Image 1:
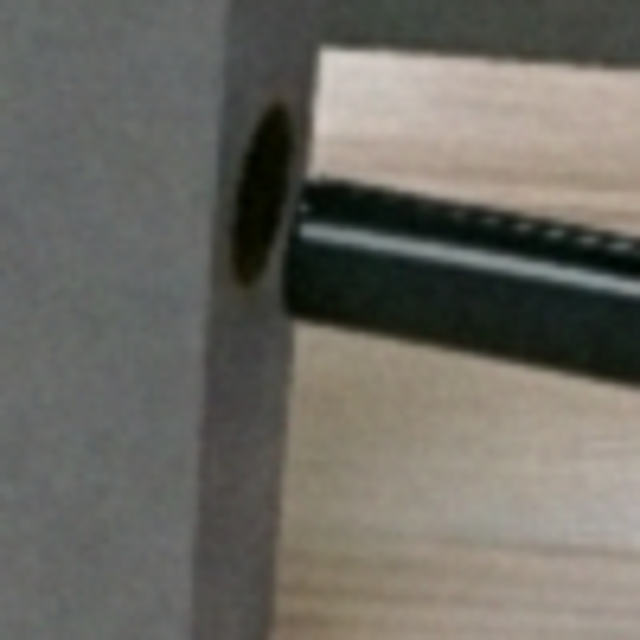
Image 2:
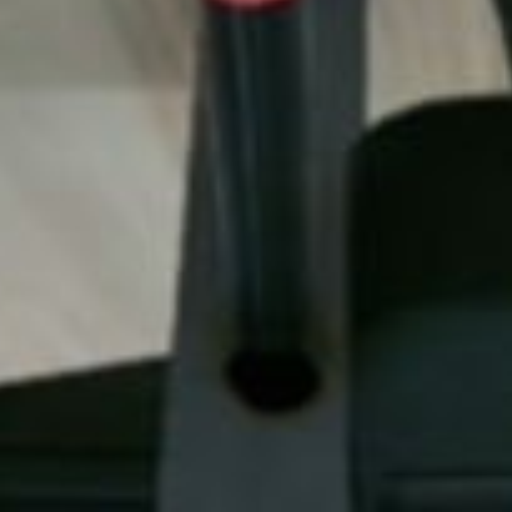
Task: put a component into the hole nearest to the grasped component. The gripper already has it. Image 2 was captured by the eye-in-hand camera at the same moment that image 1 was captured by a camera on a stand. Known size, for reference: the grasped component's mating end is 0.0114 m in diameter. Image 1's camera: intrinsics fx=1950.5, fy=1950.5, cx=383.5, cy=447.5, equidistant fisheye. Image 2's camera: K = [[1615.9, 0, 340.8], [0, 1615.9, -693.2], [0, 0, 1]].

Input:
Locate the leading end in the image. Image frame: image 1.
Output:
[292, 245]
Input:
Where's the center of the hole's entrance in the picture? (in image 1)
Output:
[263, 195]
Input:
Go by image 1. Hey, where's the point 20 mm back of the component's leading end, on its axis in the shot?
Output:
[552, 297]
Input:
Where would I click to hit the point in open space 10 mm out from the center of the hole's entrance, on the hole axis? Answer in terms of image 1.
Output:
[392, 220]
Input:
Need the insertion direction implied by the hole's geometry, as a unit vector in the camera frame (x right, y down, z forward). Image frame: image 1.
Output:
[-0.96, -0.21, 0.17]
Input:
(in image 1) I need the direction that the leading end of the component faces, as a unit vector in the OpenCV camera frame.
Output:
[-0.98, -0.20, 0.08]
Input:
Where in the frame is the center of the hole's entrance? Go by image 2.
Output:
[275, 350]
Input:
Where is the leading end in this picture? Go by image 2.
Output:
[274, 309]
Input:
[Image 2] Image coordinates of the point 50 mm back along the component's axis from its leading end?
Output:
[260, 102]
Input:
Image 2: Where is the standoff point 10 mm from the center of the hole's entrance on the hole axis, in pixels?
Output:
[279, 317]
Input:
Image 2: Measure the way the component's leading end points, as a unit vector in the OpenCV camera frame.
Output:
[0.01, 0.82, 0.57]
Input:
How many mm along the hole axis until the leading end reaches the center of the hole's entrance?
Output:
2.4 mm
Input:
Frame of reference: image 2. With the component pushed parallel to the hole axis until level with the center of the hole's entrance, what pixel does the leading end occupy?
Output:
[273, 317]
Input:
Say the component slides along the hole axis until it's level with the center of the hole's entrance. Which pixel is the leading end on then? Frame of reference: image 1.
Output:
[261, 239]
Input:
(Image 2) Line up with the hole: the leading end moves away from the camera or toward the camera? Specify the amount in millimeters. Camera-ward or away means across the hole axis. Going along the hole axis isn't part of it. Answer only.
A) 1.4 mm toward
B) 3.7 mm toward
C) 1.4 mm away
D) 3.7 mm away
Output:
B
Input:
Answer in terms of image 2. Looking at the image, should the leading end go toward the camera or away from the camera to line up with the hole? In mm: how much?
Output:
Toward, 3.7 mm
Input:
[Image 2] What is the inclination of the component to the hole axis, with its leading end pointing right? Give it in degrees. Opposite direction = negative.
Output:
4.8
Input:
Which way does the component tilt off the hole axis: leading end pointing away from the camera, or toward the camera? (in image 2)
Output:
Toward
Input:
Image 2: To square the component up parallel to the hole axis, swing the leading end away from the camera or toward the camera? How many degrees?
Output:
Away, 1.8°
